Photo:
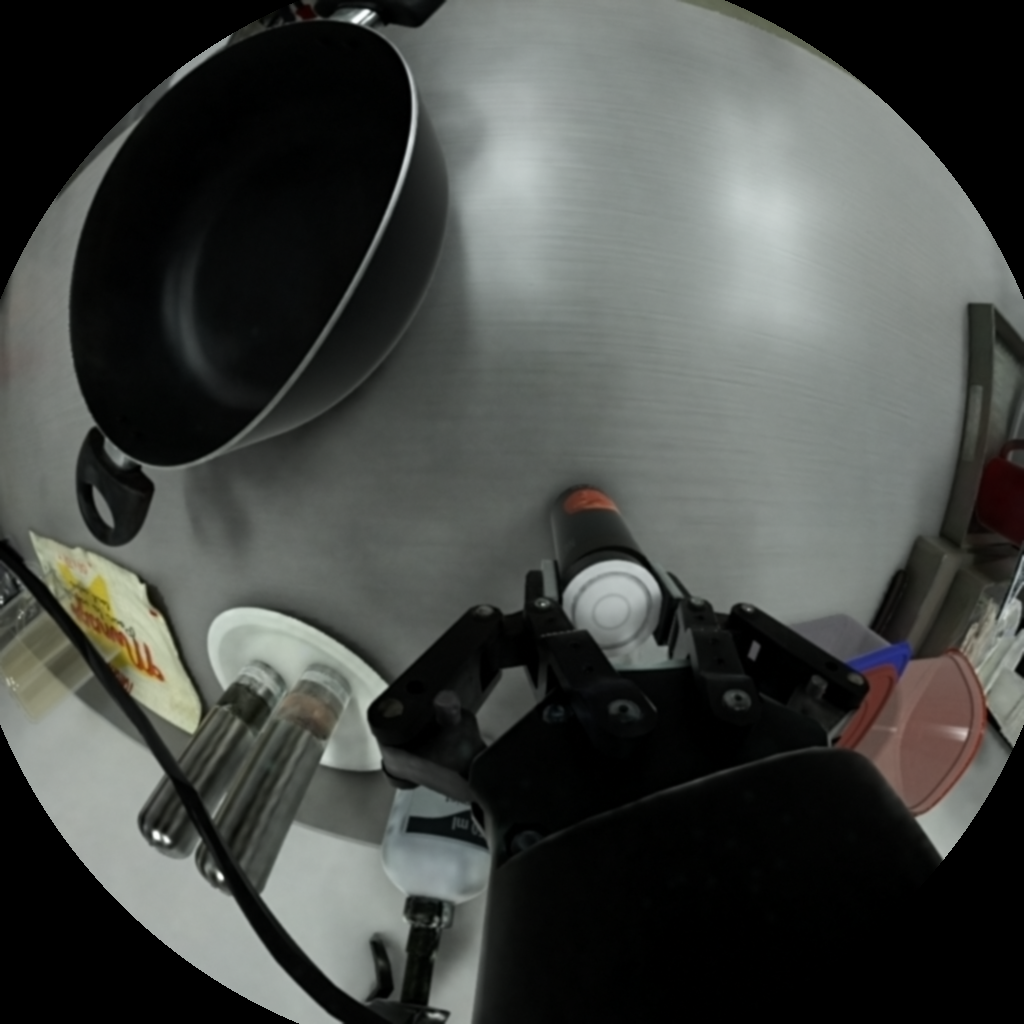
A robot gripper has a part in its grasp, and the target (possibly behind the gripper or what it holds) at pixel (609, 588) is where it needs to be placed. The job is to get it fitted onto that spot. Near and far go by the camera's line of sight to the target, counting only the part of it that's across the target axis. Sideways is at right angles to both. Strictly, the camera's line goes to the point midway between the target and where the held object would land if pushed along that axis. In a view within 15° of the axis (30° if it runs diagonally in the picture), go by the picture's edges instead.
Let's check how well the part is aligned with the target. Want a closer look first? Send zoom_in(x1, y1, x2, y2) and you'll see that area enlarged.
zoom_in(520, 500, 700, 680)
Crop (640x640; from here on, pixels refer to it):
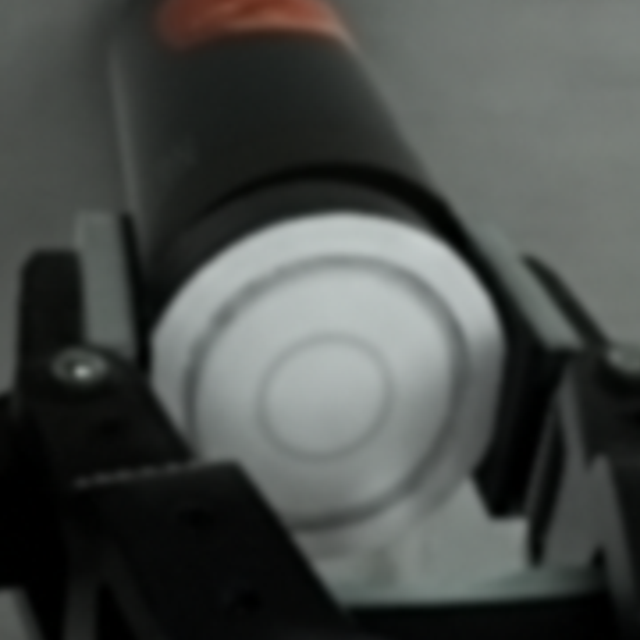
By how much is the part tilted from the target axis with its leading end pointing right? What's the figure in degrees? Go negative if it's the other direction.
-4
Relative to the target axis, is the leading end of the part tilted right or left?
Left
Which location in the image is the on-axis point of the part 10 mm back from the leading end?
(320, 388)
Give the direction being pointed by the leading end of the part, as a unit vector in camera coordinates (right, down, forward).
[0.03, -0.17, 0.99]
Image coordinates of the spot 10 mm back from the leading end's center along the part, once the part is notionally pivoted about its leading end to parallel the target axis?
(318, 403)
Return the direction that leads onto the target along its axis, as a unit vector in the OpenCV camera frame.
[0.04, -0.35, 0.94]
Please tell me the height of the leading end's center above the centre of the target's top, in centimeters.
0.66 cm
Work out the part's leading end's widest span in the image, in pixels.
354 px
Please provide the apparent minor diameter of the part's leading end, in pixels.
314 px
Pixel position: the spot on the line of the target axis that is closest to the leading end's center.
(327, 346)
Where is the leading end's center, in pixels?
(302, 352)
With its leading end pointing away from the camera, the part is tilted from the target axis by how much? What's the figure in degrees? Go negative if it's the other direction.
10
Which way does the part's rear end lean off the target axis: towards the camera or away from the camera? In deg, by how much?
Towards, 10°
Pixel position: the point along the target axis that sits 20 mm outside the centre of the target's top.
(351, 415)
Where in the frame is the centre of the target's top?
(317, 315)
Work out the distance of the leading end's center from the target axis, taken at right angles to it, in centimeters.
0.30 cm
